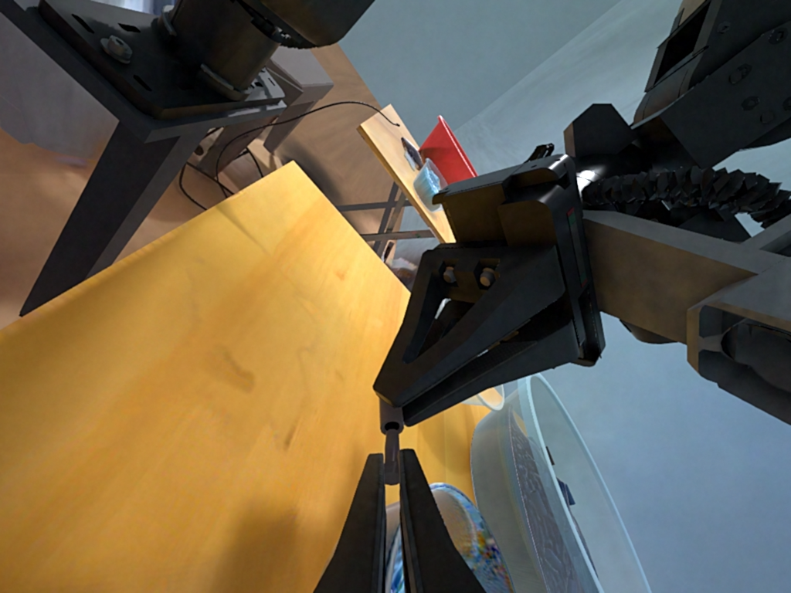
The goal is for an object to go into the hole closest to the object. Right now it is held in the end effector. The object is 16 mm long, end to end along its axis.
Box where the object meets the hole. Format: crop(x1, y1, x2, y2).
crop(350, 400, 460, 510)
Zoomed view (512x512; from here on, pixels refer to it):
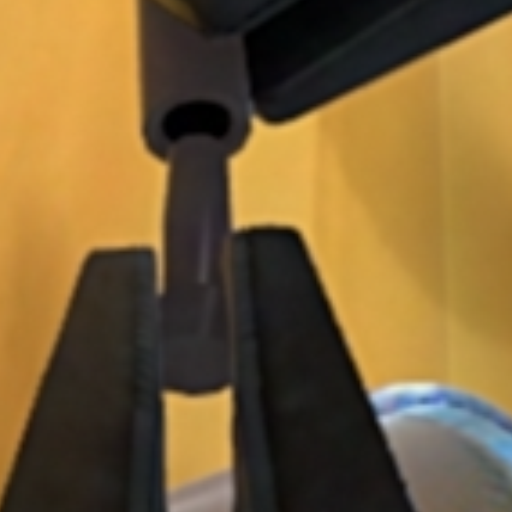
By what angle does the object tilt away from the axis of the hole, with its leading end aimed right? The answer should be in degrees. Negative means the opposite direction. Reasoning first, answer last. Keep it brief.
Leading end at (198, 155)
10 mm back along its center line: (196, 280)
If it were straight, that would be at (206, 277)
The difference has a component of 10.0 px left
At about 14.58 px/mm, that's 10.0 / 14.58 = 0.7 mm
Its tail end leans asin(0.7 / 10) = 4° that way, so its leading end points right
Answer: 4
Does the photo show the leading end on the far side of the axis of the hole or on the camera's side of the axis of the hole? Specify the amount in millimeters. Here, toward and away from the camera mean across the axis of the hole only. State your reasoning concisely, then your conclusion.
Leading end at (198, 155), hole at (197, 129)
Gap along the axis ≈ 1.1 mm
Pushed straight in, it lands at (198, 144)
Its miss has a component of 14.6 px away from the camera
Scale that way ≈ 9.46 px/mm
Offset = 14.6 / 9.46 = 1.5 mm
Answer: Far side, 1.5 mm
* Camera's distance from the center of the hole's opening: 11.3 cm
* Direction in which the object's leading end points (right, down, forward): [0.01, -0.44, 0.90]
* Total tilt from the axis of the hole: 4°
